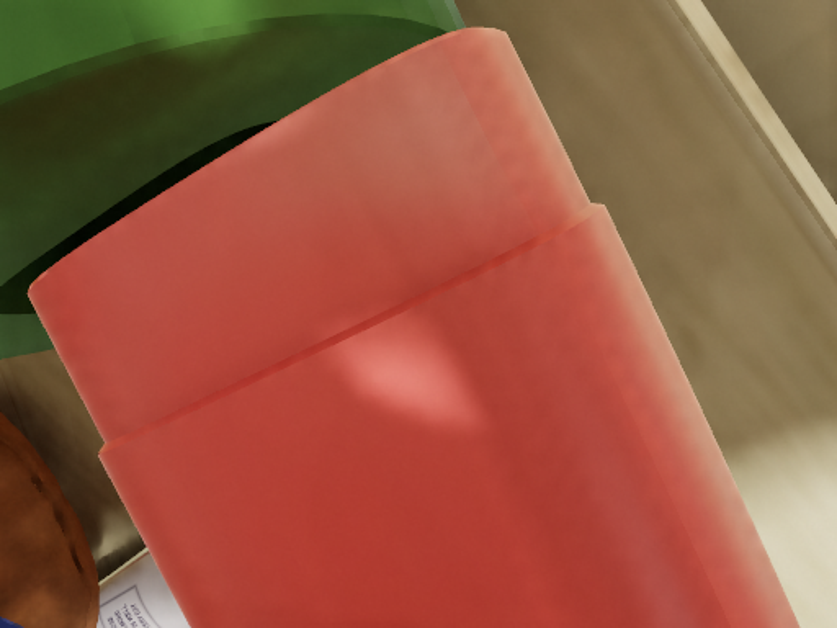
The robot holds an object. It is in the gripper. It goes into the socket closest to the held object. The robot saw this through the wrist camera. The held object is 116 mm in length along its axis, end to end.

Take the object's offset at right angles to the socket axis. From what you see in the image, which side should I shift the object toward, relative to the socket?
The left
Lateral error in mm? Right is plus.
9.0 mm
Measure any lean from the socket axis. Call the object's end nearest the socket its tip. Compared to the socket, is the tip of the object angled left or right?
Left.
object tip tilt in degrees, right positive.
-5
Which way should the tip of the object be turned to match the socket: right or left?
Right
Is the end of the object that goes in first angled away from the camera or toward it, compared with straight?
toward
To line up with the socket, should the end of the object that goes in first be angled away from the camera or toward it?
away
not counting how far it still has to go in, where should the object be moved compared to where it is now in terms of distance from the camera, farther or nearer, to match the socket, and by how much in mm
farther, 38.1 mm
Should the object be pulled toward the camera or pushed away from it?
pushed
